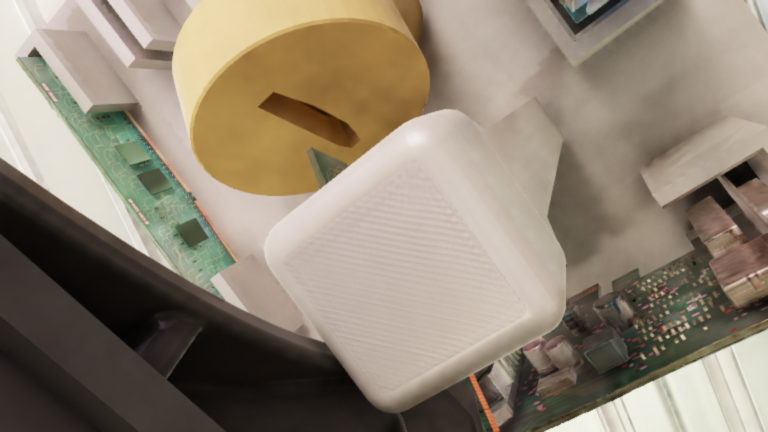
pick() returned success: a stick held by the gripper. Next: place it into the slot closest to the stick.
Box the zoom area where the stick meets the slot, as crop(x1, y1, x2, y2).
crop(260, 10, 500, 250)
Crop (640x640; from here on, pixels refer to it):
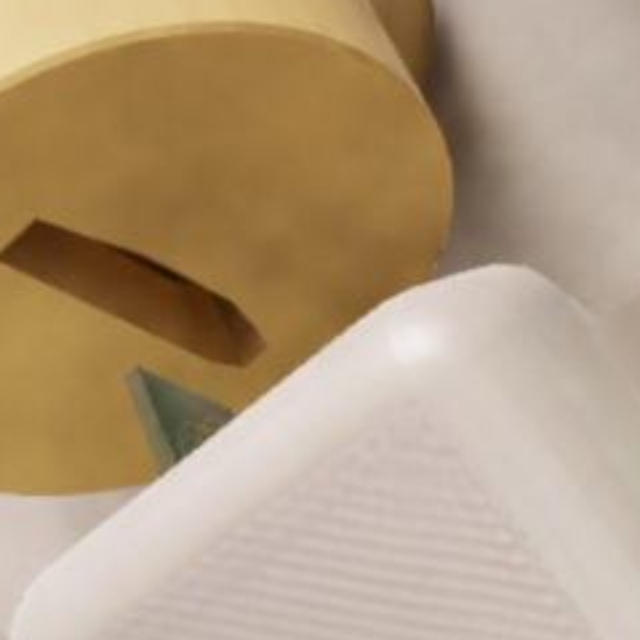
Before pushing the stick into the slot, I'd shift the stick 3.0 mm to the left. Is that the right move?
Yes. It's already straight, so go ahead.
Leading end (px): (235, 419)
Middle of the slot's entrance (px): (152, 297)
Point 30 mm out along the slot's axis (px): (250, 537)
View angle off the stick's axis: 56.4 degrees
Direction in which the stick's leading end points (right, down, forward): [-0.36, -0.81, 0.47]
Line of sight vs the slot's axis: 50.8 degrees
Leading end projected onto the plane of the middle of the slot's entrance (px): (179, 286)
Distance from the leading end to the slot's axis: 3.0 mm
